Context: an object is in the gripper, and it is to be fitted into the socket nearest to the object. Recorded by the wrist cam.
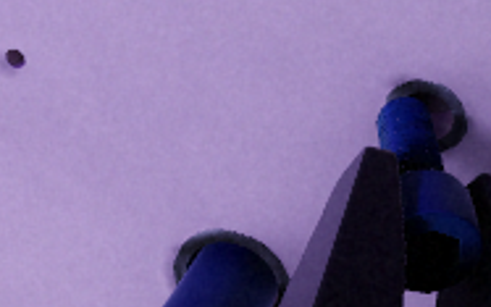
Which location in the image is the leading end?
(403, 117)
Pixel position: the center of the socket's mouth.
(424, 118)
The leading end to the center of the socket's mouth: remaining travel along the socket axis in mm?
3 mm
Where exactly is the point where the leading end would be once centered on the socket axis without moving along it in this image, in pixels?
(420, 128)
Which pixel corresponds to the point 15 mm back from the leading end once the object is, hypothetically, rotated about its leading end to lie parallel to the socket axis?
(381, 171)
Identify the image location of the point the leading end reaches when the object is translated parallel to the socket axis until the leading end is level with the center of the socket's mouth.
(407, 107)
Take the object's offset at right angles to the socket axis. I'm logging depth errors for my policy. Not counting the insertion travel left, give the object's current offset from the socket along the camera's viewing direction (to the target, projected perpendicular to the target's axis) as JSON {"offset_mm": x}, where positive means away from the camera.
{"offset_mm": -1}
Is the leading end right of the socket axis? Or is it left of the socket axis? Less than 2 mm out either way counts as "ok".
left
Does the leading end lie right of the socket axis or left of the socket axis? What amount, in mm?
3 mm left
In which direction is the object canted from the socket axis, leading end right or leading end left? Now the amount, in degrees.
18° left
